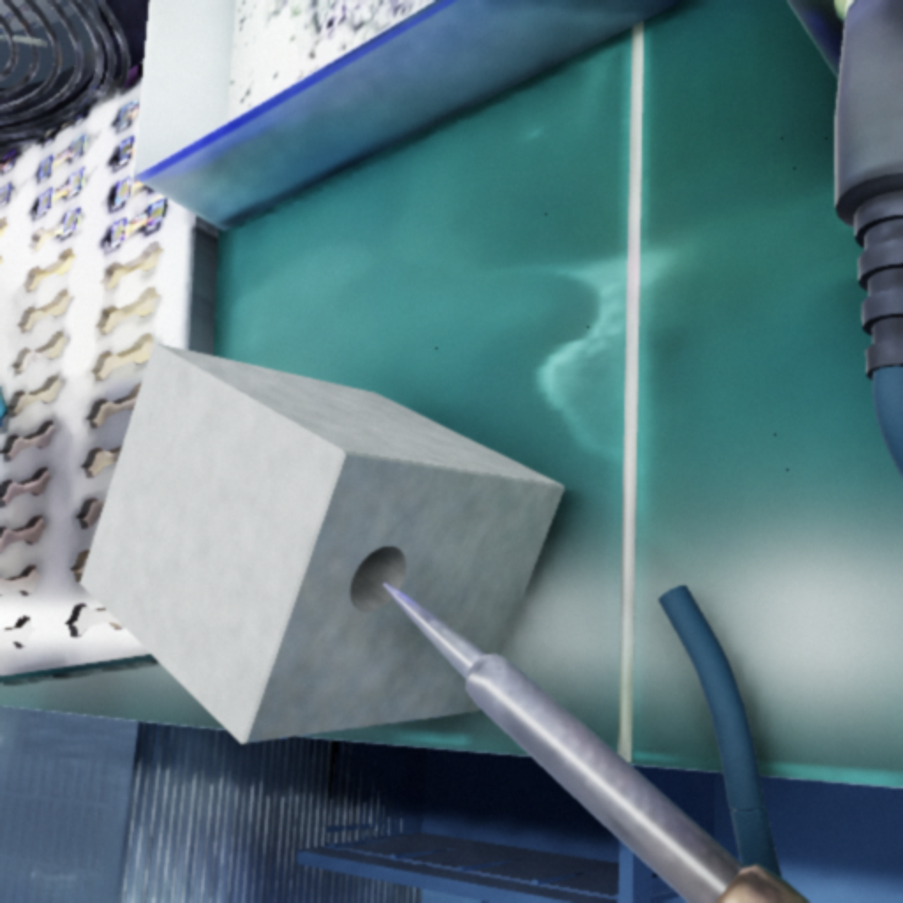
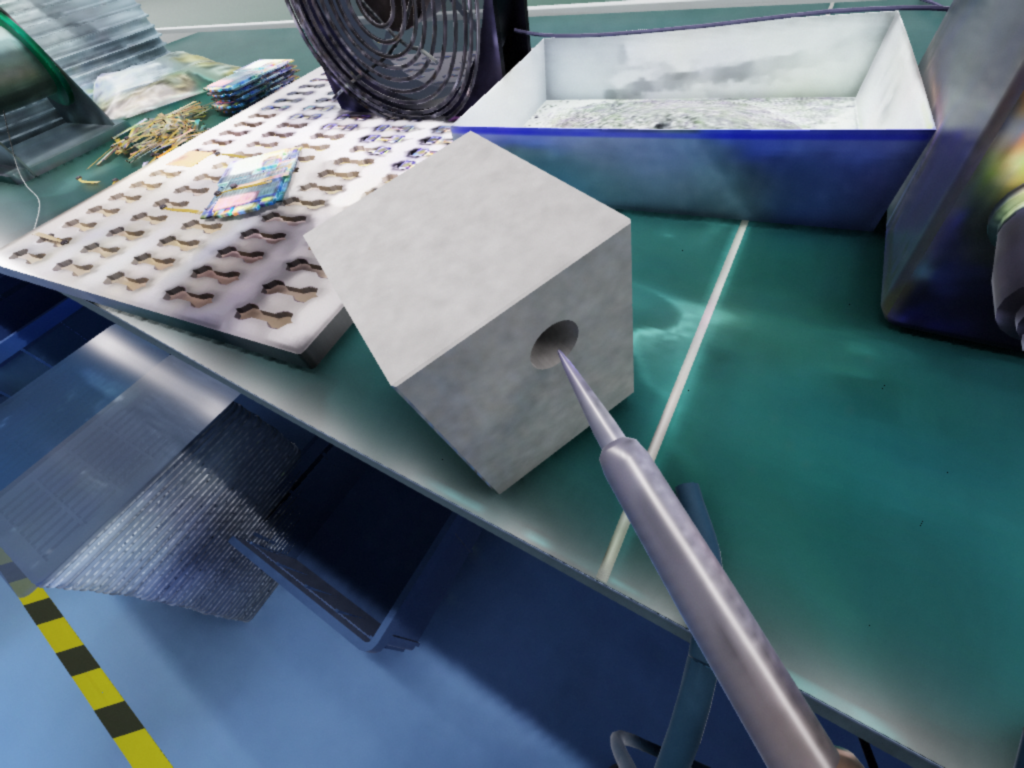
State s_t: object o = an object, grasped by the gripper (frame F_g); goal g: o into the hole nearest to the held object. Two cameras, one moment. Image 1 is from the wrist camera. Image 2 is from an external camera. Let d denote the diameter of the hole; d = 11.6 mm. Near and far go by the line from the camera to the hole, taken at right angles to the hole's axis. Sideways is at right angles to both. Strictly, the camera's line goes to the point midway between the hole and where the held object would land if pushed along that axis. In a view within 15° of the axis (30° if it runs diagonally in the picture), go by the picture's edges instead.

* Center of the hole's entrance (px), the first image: (378, 579)
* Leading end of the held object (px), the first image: (384, 583)
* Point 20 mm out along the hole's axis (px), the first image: (464, 637)
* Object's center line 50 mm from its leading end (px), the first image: (629, 805)
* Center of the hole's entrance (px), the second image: (554, 345)
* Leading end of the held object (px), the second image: (558, 350)
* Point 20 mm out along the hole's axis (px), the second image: (626, 413)
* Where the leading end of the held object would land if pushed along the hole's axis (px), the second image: (554, 346)
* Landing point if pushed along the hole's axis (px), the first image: (379, 580)
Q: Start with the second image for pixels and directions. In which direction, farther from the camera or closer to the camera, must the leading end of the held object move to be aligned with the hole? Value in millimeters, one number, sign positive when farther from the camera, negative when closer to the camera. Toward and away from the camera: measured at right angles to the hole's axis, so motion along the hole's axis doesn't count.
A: 0
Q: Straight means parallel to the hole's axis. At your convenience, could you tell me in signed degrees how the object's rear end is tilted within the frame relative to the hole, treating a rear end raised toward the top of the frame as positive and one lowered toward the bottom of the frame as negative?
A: -14°
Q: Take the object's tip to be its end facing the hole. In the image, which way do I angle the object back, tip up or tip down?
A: Tip down
